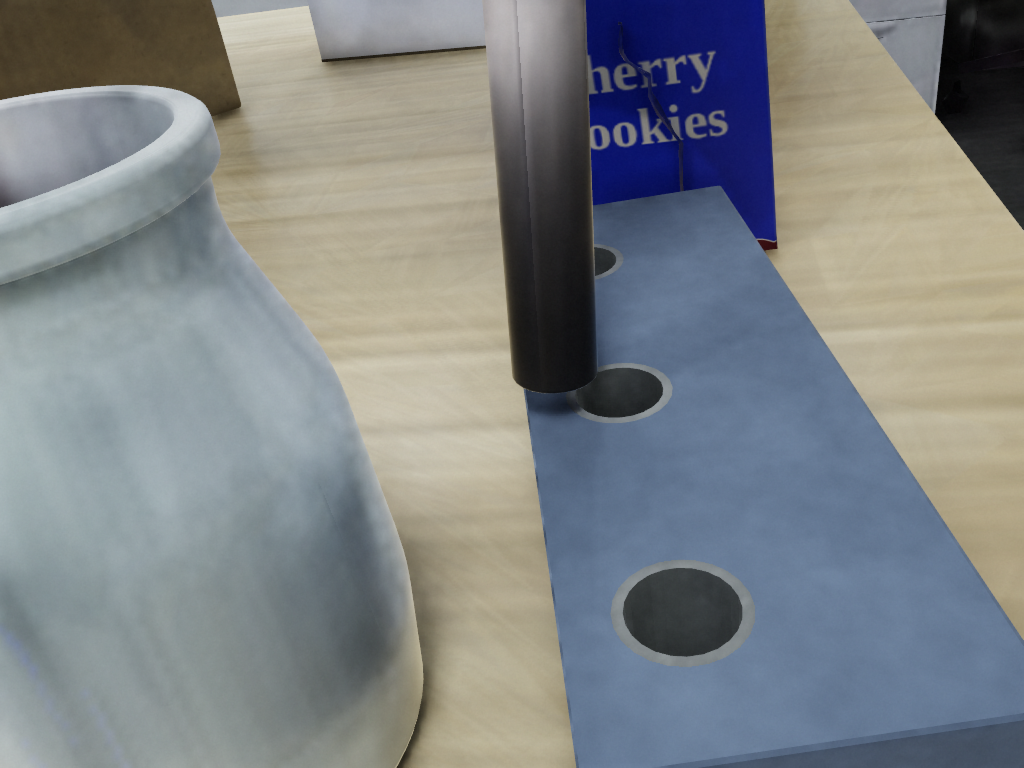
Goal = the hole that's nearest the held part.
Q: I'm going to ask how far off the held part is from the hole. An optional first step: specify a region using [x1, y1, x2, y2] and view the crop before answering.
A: [330, 70, 880, 620]
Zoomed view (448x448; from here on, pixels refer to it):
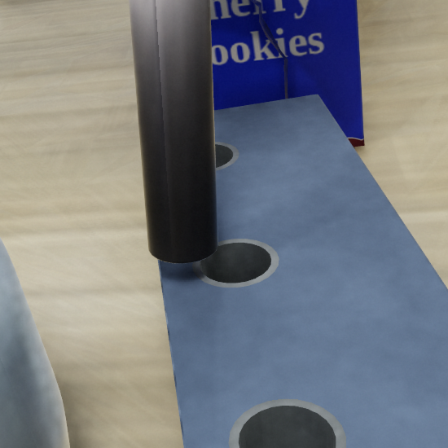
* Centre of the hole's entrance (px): (235, 262)
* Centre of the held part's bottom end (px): (183, 248)
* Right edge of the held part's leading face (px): (218, 246)
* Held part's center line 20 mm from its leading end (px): (178, 160)
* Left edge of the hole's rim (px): (199, 266)
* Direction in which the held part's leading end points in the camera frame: [0.07, 0.89, 0.46]
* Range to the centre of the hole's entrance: 17.4 cm
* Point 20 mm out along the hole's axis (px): (227, 181)
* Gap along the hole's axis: 6.0 mm
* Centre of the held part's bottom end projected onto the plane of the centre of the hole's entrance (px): (186, 271)
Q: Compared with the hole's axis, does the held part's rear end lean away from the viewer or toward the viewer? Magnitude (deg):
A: 6° away
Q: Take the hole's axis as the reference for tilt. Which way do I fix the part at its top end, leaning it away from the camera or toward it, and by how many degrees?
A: Toward the camera, 6°
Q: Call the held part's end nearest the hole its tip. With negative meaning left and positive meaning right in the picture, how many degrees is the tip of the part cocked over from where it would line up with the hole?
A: -4°
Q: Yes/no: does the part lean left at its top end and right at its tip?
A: no
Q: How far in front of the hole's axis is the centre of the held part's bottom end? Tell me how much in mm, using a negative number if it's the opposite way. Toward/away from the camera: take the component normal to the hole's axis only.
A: 1.3
